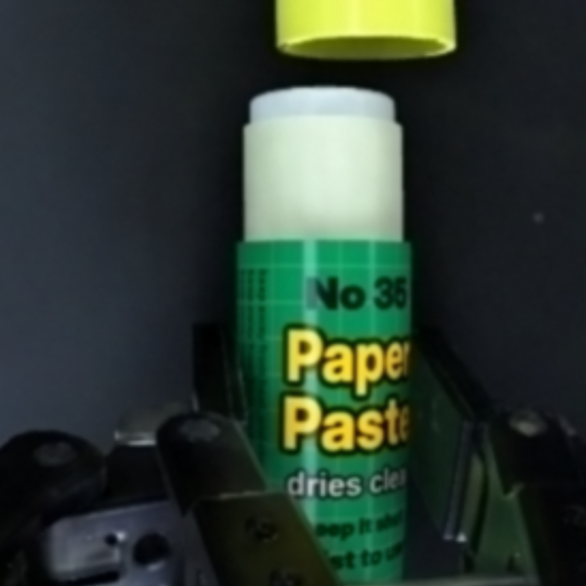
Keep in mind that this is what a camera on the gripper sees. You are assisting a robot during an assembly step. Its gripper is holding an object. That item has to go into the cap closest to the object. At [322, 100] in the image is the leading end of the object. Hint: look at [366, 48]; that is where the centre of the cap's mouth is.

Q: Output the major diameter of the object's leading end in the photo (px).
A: 144 px
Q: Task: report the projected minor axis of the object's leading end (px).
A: 26 px
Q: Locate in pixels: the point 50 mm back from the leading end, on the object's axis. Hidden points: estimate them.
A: [322, 391]
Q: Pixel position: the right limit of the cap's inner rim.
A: [447, 48]
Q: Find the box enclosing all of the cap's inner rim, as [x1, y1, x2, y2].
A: [285, 35, 447, 58]
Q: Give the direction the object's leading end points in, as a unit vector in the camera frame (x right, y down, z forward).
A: [0.00, -1.00, -0.05]
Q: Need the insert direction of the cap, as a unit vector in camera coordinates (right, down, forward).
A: [-0.02, -0.99, -0.14]
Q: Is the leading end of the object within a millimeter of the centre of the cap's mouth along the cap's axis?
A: no
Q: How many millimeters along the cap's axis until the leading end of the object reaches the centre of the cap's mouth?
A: 8.7 mm
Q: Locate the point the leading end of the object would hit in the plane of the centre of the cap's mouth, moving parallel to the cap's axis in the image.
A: [320, 50]
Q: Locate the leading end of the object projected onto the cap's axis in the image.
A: [367, 98]
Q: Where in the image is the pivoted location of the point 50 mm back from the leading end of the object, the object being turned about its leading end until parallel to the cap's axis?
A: [323, 386]
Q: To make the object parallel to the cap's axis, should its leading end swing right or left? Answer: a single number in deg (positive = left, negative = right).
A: -0.1
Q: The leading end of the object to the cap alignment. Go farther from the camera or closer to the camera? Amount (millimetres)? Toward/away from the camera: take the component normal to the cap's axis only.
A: Unclear from this view: somewhere between 5.0 mm closer and 6.0 mm farther. A closer look or another angle would help.
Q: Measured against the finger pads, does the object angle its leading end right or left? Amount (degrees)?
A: left, 0.1 degrees
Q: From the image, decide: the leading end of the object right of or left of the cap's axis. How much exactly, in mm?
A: left, 7.8 mm
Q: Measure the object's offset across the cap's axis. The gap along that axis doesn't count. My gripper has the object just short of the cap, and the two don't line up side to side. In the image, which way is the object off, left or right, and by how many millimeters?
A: Left, 7.8 mm
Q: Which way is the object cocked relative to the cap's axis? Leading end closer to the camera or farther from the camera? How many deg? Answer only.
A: farther, 5.4 degrees
